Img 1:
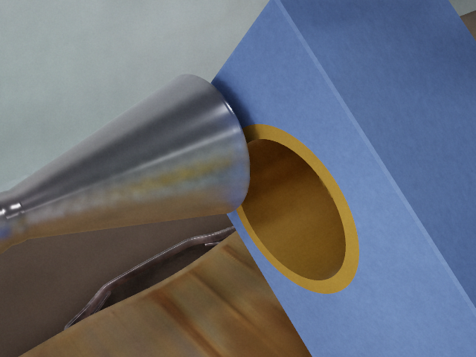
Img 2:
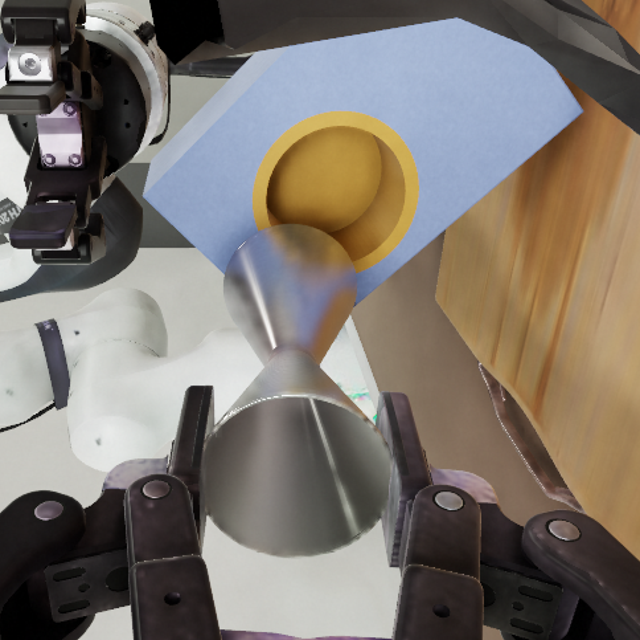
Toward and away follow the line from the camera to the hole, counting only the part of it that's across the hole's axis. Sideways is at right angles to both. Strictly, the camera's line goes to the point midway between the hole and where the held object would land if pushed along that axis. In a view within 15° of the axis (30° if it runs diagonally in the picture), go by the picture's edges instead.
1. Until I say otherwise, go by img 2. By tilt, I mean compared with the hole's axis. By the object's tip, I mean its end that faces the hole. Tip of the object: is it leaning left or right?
Right.
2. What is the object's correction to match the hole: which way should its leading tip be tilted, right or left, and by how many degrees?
Left, 4.8 degrees
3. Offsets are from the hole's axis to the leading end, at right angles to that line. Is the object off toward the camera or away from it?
away
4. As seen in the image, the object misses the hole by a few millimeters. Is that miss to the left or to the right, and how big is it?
To the left, 28 mm
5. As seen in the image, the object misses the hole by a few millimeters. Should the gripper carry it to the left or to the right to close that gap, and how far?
To the right, 28 mm
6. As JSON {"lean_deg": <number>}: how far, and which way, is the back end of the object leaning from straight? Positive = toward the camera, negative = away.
{"lean_deg": 4.5}
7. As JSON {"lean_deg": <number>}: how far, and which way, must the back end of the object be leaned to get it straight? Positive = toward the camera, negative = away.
{"lean_deg": -4.5}
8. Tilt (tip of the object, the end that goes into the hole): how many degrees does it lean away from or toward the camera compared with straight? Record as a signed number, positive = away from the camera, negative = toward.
4.5°
